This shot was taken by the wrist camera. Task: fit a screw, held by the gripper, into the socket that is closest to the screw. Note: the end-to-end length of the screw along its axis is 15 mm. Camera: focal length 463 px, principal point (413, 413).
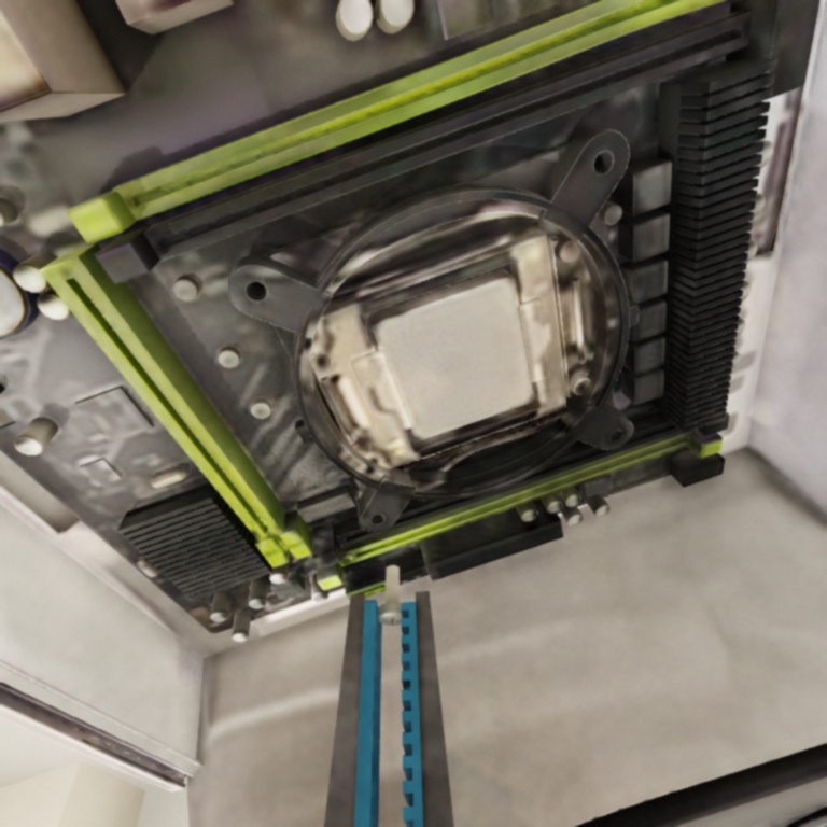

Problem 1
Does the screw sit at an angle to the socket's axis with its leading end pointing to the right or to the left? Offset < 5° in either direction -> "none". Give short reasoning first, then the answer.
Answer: Leading end at (392, 567)
10 mm back along its center line: (392, 601)
If it were straight, that would be at (398, 598)
The difference has a component of 5.9 px to the left
At about 3.71 px/mm, that's 5.9 / 3.71 = 1.6 mm
Its tail end leans asin(1.6 / 10) = 9° that way, so its leading end points to the right
=> Right

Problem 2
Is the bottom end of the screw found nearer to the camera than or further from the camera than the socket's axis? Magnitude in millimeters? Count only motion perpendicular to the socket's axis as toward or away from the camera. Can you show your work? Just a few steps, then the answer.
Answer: Leading end at (392, 567), socket at (377, 520)
Gap along the axis ≈ 17.2 mm
Pushed straight in, it lands at (385, 522)
Its miss has a component of 4.0 px further from the camera
Scale that way ≈ 2.18 px/mm
Offset = 4.0 / 2.18 = 1.8 mm
=> Further, 1.8 mm

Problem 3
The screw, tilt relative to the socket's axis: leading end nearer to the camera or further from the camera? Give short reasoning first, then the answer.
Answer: If it were straight, the screw would be seen about 53° from end-on
It's seen about 62° from end-on
Its tail end leans 62 - 53 = 9° further from the camera, so its leading end points nearer to the camera
=> Nearer
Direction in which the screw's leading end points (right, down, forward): [-0.03, -0.69, 0.73]
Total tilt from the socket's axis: 12°
